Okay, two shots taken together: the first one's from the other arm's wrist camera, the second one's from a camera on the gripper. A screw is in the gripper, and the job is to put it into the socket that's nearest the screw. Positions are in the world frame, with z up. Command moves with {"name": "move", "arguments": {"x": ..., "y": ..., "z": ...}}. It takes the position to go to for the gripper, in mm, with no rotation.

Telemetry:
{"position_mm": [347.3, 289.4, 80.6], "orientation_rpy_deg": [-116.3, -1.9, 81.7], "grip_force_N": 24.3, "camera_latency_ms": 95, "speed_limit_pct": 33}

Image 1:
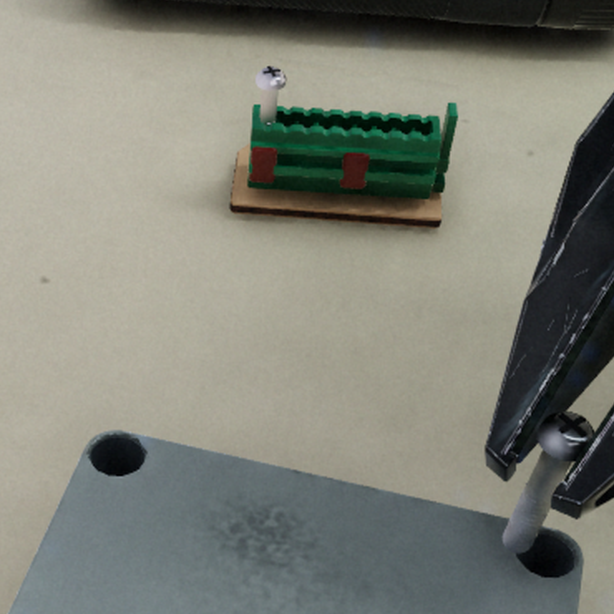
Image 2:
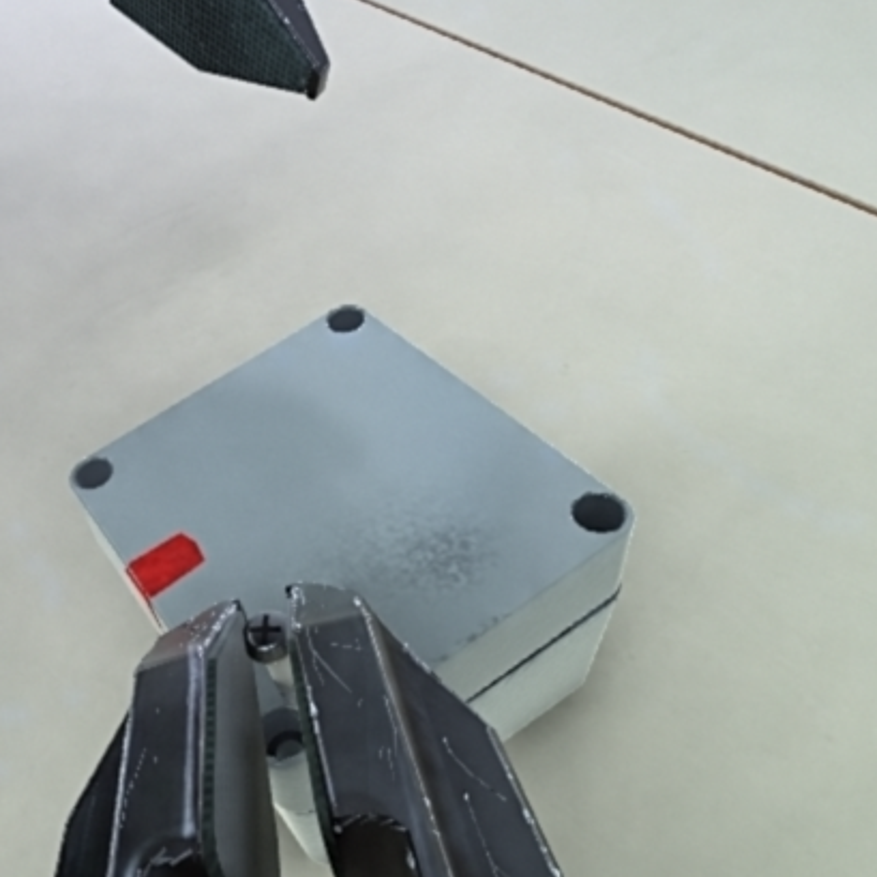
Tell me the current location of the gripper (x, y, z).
[347.3, 289.4, 80.6]
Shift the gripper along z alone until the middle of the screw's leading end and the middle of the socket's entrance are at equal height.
{"name": "move", "arguments": {"x": 347.3, "y": 289.4, "z": 78.2}}
